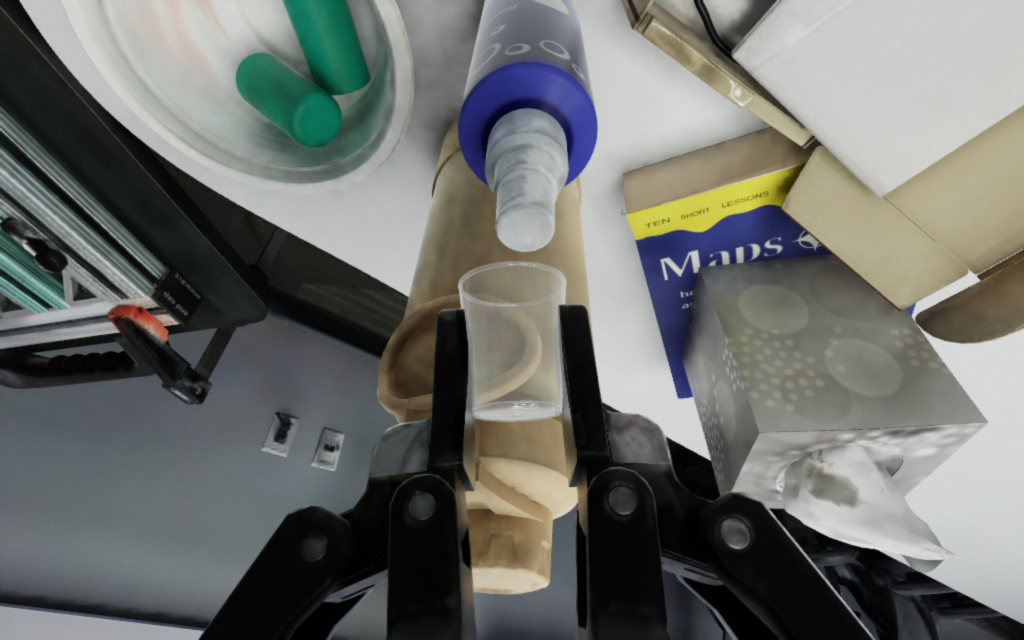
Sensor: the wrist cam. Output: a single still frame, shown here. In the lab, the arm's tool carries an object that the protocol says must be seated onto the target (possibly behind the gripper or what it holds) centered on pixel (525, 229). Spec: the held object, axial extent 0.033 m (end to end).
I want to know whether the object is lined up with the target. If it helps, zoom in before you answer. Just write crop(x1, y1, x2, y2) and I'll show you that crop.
crop(360, 110, 730, 480)
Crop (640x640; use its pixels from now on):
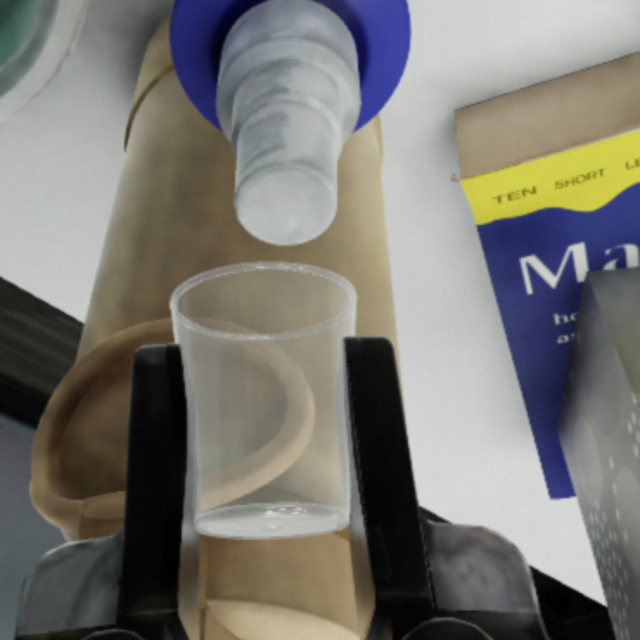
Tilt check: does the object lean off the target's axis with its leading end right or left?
Left
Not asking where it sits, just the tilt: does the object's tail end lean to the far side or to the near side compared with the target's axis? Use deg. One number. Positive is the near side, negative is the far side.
-22
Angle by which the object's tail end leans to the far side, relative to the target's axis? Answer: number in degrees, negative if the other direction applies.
22
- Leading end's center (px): (263, 302)
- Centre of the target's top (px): (285, 206)
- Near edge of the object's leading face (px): (266, 260)
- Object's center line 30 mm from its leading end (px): (271, 504)
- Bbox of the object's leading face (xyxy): [170, 260, 356, 335]
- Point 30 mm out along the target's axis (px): (282, 338)
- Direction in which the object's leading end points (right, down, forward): [-0.03, -0.94, 0.33]
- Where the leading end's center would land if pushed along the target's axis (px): (267, 201)
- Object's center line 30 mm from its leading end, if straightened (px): (255, 472)
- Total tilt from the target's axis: 22 degrees
